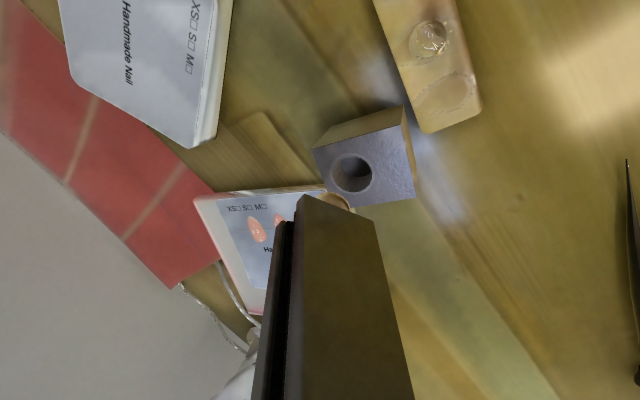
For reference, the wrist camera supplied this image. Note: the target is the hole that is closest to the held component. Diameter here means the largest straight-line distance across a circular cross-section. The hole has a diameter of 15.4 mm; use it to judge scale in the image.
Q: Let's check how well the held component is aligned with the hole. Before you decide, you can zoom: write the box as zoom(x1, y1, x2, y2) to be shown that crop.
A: zoom(290, 130, 400, 240)
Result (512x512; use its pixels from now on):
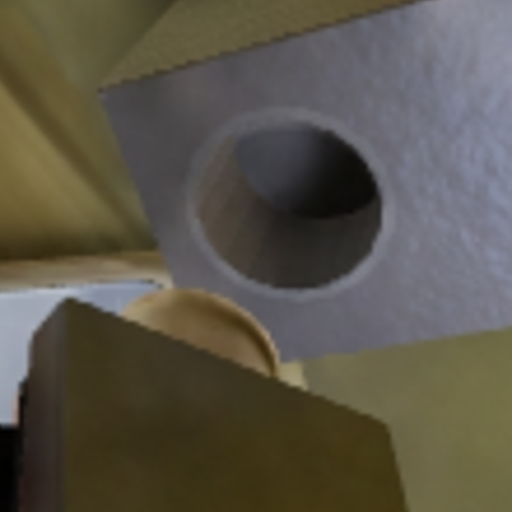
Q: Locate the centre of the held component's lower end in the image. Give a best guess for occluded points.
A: (193, 359)
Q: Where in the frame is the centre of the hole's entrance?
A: (287, 208)
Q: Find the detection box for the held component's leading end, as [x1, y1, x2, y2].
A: [109, 286, 280, 426]
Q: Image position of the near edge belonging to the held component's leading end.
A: (222, 295)
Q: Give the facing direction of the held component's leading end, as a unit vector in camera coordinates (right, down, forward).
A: [0.28, -0.59, 0.76]
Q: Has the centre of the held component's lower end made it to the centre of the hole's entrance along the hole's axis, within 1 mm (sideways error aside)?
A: no
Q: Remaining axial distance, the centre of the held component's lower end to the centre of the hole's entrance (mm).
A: 21.9 mm
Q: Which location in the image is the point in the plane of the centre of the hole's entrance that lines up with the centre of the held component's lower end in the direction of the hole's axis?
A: (259, 218)
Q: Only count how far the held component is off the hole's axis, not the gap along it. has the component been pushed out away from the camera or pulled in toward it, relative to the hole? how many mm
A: pushed out away from the camera, 1.9 mm
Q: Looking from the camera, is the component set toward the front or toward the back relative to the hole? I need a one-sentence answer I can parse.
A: It is set toward the back.
